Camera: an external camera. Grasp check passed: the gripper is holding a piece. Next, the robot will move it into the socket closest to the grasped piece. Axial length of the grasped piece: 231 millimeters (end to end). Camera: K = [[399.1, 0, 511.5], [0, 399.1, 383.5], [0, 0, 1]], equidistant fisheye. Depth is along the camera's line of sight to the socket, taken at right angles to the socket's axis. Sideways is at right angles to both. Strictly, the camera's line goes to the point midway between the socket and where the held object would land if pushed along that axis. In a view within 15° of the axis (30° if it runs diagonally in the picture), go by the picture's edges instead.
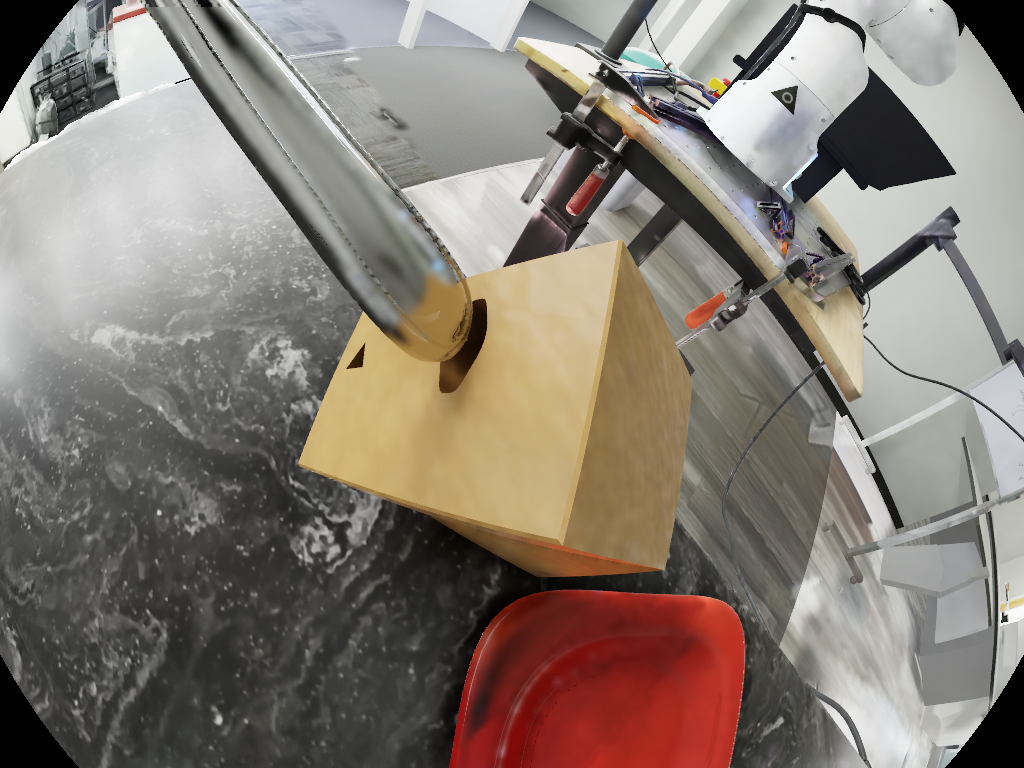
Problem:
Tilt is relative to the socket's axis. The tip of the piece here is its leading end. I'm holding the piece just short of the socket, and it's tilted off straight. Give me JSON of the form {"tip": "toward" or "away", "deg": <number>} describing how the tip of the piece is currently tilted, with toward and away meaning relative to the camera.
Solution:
{"tip": "away", "deg": 2}
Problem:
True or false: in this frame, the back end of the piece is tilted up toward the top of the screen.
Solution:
True
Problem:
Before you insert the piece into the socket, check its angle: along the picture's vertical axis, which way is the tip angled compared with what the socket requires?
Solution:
Down
